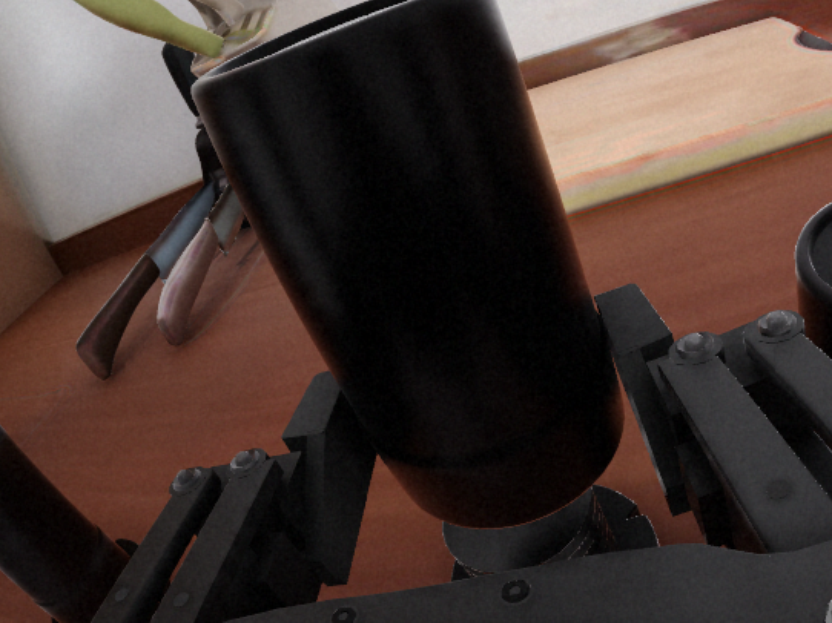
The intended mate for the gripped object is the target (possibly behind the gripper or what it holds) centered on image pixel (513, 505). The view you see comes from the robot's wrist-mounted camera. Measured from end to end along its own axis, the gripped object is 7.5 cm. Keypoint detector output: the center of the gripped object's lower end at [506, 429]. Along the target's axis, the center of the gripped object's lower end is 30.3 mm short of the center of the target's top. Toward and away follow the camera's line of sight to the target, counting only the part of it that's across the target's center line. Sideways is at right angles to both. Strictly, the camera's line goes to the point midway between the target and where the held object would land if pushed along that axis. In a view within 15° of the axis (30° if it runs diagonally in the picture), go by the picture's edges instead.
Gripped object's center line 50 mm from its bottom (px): [402, 192]
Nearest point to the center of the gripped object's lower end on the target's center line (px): [462, 420]
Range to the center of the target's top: 13.6 cm
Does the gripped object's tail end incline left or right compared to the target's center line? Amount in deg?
Right, 2°
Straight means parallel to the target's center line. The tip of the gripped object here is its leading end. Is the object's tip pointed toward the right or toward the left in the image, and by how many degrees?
Toward the left, 2°
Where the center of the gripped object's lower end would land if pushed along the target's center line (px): [553, 516]
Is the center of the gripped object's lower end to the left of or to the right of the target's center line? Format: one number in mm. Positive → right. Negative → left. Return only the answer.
6.5
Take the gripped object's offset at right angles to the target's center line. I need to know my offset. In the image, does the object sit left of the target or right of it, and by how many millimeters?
Right of it, 6.5 mm
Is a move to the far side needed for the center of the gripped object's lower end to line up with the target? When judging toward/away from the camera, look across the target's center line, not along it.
Yes
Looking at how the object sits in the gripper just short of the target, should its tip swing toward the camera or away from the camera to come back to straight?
Its tip should swing 3° toward the camera.
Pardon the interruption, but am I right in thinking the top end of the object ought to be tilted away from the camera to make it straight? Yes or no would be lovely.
Yes
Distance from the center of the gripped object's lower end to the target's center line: 10.4 mm
